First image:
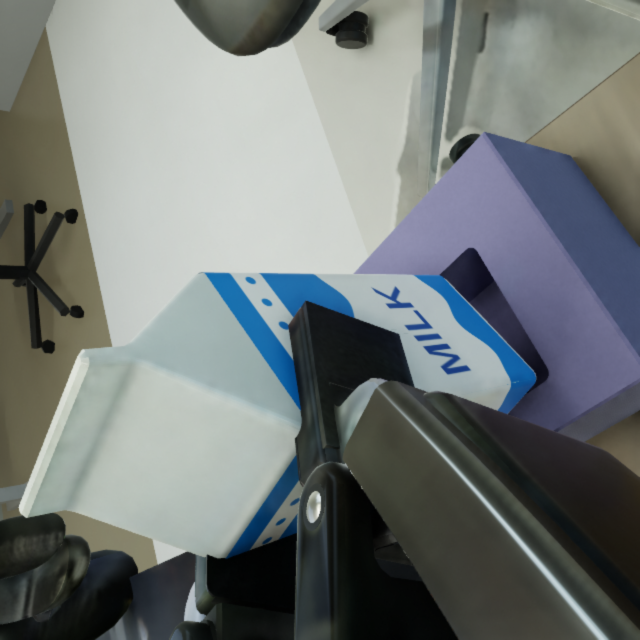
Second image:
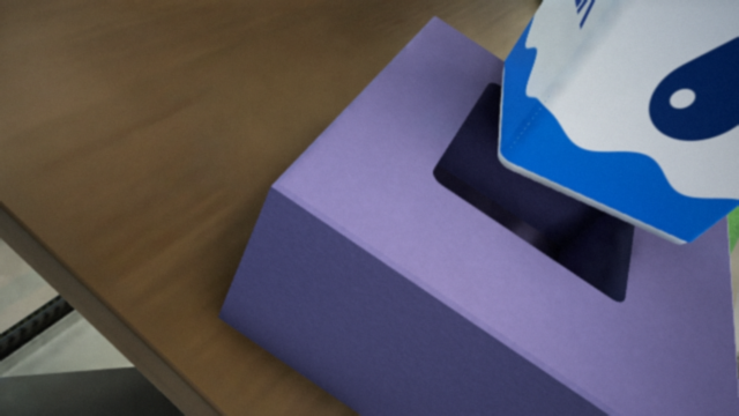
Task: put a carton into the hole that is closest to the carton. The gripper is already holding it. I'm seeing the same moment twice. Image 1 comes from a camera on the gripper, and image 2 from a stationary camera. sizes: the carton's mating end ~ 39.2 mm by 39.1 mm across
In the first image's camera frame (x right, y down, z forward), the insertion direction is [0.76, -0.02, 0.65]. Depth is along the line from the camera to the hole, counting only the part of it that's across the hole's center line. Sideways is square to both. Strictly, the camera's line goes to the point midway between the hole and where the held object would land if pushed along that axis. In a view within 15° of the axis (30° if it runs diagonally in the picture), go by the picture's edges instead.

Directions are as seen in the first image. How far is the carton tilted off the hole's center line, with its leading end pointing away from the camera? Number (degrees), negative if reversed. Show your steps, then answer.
Leading end at [450, 373]
50 mm back along its center line: [315, 396]
If it were straight, that would be at [305, 391]
The difference has a component of 9.0 px nearer to the camera
At about 2.95 px/mm, that's 9.0 / 2.95 = 3.1 mm
Its rear end leans asin(3.1 / 50) = 4° that way, so its leading end points further from the camera
Answer: +4

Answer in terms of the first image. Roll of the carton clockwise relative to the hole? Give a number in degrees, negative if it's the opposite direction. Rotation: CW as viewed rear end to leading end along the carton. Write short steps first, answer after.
Across its leading end, its midline runs from [407, 325] to [497, 427]
Matched to the hole, that would run from [416, 315] to [486, 436]
So it's rolled about 13° anticlockwise
Answer: -13

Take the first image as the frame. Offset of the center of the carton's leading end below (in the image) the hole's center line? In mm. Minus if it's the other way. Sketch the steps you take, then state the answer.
Leading end at [450, 373], hole at [457, 350]
Gap along the axis ≈ 5.5 mm
Pushed straight in, it lands at [462, 372]
Its miss has a component of 22.6 px toward the bottom of the picture
Scale that way ≈ 3.68 px/mm
Offset = 22.6 / 3.68 = 6.1 mm
Answer: +6.1

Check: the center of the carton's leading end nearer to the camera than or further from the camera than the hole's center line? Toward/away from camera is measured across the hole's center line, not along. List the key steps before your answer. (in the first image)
The first image: leading end at [450, 373], hole at [457, 350]
The second image: leading end at [578, 150], hole at [548, 177]
Let g be the gap along the axis, d the offset away from the first image's camera, and s the offset downward in the first image
s ≈ 6.2 mm
In the first image it looks 2.6 mm out along the axis: 0.61 g + 0.79 d - 0.02 s = 2.6
In the second image it looks 8.0 mm out along the axis: 0.84 g - 0.12 d + 0.52 s = 8.0
Solving: g = 5.6 mm, d = -0.8 mm
Answer: nearer

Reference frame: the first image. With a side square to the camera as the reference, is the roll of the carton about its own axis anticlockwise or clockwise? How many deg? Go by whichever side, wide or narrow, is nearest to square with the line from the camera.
anticlockwise, 36 deg

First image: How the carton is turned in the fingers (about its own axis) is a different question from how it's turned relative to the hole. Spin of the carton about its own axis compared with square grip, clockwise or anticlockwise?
anticlockwise
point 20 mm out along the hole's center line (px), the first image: [408, 354]
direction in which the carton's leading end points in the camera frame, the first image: [0.71, -0.04, 0.70]
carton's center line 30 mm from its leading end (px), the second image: [690, 21]
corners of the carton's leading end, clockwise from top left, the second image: [499, 66], [642, 135], [676, 253], [493, 169]
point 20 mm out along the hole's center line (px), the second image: [617, 106]
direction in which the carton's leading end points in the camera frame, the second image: [-0.36, 0.64, 0.68]
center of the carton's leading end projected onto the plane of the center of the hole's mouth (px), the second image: [561, 167]

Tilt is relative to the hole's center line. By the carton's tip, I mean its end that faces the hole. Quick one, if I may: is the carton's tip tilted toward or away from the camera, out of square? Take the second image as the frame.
Toward

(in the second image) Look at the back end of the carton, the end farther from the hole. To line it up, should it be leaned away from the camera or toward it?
Toward it

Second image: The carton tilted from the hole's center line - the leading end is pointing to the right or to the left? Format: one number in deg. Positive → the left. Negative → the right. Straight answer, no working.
-3

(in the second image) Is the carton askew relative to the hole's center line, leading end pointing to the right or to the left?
right

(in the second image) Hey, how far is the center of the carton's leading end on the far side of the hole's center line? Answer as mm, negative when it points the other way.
+6.2
